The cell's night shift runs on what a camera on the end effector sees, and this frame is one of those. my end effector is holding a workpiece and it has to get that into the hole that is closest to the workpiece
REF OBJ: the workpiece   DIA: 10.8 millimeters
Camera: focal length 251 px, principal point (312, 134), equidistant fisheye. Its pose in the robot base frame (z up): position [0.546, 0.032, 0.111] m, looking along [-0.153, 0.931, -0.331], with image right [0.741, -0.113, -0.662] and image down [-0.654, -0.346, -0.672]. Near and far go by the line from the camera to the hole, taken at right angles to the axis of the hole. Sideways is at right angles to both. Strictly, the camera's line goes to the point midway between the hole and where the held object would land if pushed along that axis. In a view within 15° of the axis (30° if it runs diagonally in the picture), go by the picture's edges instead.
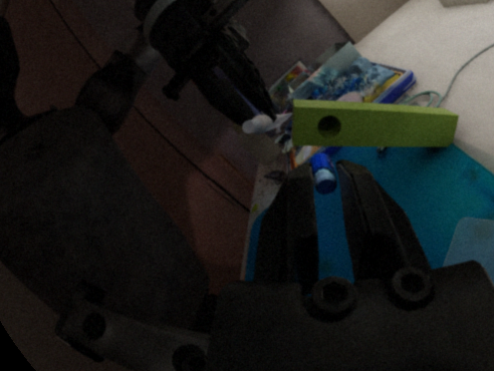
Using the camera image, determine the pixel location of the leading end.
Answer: (320, 162)
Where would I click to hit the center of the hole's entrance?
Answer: (329, 126)
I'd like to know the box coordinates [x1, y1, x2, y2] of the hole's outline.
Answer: [317, 115, 341, 138]
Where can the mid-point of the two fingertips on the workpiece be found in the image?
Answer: (323, 165)
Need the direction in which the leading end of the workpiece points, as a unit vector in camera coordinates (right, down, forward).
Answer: [-0.10, -0.41, 0.91]
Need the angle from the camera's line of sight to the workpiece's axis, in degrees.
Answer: 31 deg
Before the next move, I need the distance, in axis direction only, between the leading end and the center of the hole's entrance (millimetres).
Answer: 19 mm
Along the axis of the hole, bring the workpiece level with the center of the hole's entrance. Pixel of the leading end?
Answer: (315, 146)
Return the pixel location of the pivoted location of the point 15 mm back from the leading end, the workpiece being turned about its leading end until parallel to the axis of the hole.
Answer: (325, 179)
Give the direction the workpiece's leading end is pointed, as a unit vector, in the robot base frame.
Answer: [0.05, 1.00, 0.04]
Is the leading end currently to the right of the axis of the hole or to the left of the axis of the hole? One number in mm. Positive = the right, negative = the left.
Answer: -11
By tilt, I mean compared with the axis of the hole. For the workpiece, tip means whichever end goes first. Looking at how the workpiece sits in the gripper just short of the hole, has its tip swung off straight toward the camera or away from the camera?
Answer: Its tip has swung 3° toward the camera.
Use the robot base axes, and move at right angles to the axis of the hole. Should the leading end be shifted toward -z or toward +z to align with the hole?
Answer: +z
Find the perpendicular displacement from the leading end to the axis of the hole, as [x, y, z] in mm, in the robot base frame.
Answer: [12.7, 0.0, 3.2]
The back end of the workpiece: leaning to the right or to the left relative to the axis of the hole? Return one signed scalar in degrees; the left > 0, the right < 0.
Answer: 2
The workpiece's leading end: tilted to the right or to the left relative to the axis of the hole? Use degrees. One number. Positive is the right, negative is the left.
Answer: 2
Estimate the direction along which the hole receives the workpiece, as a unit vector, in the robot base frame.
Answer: [0.00, 1.00, 0.00]
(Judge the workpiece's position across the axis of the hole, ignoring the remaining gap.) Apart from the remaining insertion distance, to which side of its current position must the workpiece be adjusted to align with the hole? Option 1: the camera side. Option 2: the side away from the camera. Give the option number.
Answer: 1
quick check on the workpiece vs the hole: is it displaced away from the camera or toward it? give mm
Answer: away from the camera, 7 mm
